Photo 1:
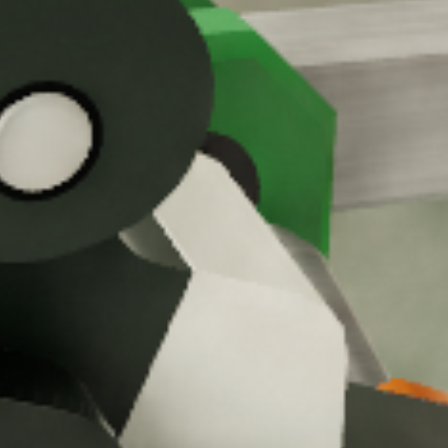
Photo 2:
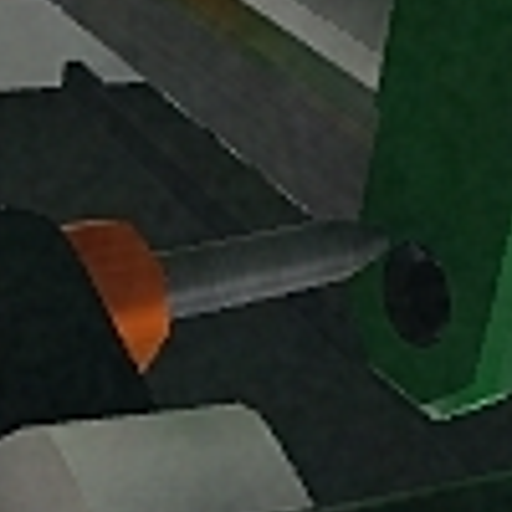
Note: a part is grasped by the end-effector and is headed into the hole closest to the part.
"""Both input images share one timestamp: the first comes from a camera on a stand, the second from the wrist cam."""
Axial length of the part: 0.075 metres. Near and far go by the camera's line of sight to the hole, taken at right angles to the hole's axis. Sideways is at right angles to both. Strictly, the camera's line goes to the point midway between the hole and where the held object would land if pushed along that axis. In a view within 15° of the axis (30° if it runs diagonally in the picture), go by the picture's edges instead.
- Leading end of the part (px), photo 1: (269,240)
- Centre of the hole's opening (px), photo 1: (193,200)
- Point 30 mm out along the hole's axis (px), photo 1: (363,371)
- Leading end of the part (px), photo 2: (378,239)
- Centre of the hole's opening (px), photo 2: (415,295)
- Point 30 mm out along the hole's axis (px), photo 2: (151,345)
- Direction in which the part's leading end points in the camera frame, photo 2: [0.71, 0.01, 0.70]
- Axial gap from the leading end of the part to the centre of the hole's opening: 1.1 mm
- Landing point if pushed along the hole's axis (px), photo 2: (387,238)
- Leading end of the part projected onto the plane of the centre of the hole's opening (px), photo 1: (263,234)

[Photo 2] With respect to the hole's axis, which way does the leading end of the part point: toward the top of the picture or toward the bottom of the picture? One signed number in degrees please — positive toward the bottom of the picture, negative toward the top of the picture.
-2

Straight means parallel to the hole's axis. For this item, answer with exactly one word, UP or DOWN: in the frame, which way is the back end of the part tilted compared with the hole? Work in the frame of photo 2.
DOWN

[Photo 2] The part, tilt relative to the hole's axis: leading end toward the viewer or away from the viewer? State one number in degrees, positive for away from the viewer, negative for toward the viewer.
+9

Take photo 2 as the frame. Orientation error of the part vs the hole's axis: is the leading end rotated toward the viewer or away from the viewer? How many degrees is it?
9 deg away

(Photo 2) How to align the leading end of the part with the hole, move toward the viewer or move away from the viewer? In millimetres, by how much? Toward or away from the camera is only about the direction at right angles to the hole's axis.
2.8 mm toward

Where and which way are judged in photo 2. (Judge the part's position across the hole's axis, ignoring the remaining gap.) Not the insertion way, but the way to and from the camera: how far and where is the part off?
2.8 mm too far from the camera

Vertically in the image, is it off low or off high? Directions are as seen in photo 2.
High

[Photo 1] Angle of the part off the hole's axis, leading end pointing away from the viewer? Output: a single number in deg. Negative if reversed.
+4
